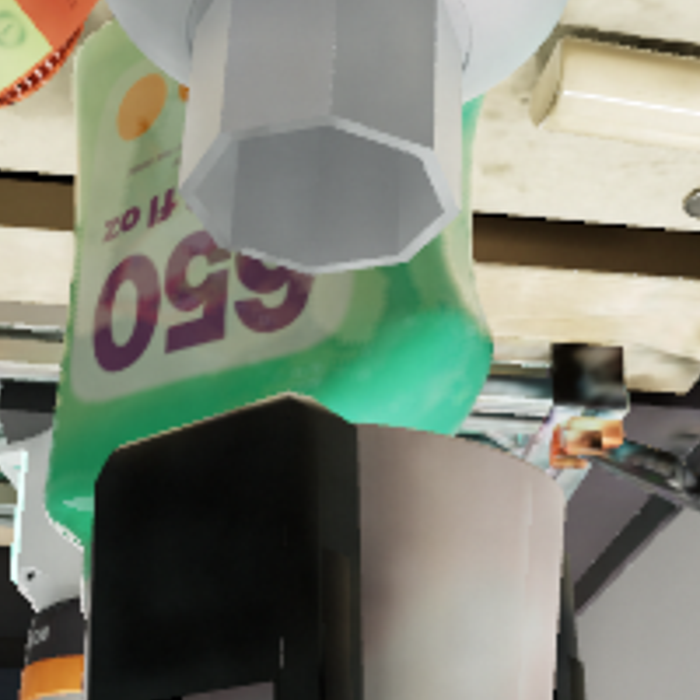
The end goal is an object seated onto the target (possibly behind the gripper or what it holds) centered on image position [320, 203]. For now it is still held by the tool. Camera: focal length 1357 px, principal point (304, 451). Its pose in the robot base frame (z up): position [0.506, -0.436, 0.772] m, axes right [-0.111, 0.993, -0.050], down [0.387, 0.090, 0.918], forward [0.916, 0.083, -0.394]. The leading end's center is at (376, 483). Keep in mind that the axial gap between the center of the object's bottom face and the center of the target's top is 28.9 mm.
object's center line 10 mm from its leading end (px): (364, 596)
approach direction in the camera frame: [0.05, -0.92, 0.39]
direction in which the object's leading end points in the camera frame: [0.12, -0.94, 0.31]
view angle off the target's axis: 56°
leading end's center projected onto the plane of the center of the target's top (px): (385, 203)
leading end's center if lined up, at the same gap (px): (304, 482)
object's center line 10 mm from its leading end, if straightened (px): (373, 594)

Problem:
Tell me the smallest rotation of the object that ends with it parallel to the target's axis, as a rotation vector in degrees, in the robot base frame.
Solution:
[-3, -6, 0]

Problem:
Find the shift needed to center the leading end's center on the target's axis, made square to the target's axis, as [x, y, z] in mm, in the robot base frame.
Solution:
[1.1, -6.2, 0.0]

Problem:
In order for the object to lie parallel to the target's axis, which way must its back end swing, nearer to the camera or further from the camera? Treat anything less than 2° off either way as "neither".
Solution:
nearer

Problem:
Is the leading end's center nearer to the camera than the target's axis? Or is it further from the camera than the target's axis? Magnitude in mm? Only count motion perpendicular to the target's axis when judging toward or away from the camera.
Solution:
nearer, 0.3 mm

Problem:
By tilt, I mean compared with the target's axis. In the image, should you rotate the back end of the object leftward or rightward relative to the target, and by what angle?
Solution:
Rightward, 4°

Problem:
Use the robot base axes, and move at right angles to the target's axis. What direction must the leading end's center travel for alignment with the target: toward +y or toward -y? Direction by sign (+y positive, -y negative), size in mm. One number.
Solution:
-6.2

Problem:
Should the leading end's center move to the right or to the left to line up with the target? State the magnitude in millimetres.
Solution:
left, 6.3 mm
